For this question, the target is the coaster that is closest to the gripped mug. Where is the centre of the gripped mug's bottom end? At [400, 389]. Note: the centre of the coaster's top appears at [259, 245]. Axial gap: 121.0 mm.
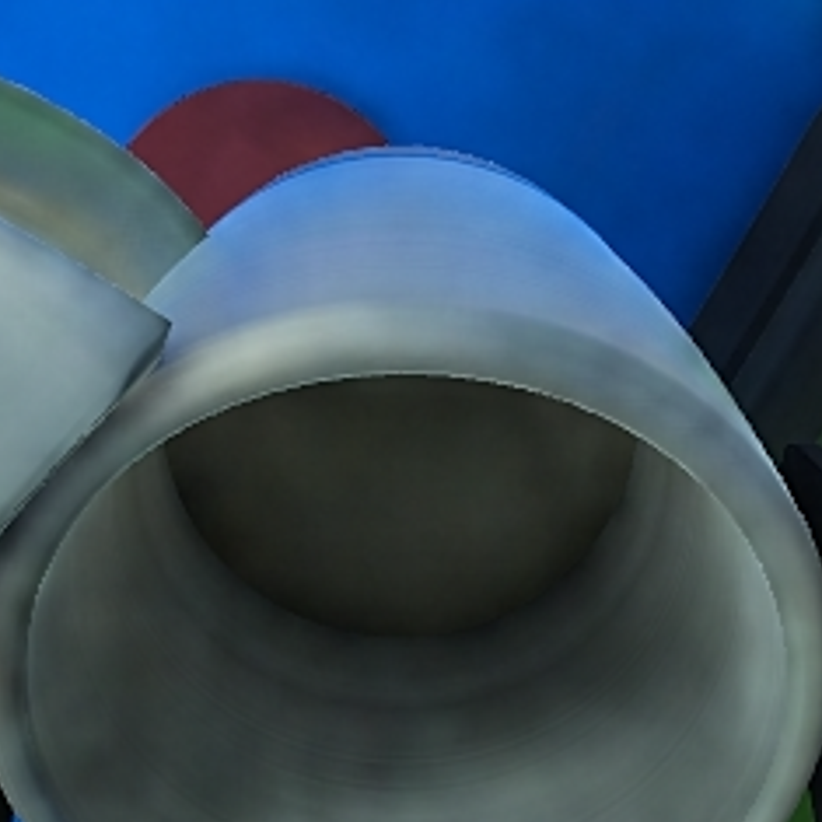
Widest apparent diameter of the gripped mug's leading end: 481 px
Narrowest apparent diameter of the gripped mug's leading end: 458 px
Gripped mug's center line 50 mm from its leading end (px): [408, 508]
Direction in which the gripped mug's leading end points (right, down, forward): [0.00, -0.18, 0.98]
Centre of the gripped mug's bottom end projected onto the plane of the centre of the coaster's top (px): [343, 268]
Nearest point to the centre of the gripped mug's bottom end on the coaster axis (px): [261, 354]
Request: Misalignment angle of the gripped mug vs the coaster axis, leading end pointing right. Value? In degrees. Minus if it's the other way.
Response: 6
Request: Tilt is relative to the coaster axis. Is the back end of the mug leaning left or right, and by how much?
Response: Left, 6°
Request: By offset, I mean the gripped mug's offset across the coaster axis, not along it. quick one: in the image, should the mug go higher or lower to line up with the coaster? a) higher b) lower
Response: a
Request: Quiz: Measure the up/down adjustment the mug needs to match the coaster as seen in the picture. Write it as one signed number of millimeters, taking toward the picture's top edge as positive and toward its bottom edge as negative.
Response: +6.5 mm
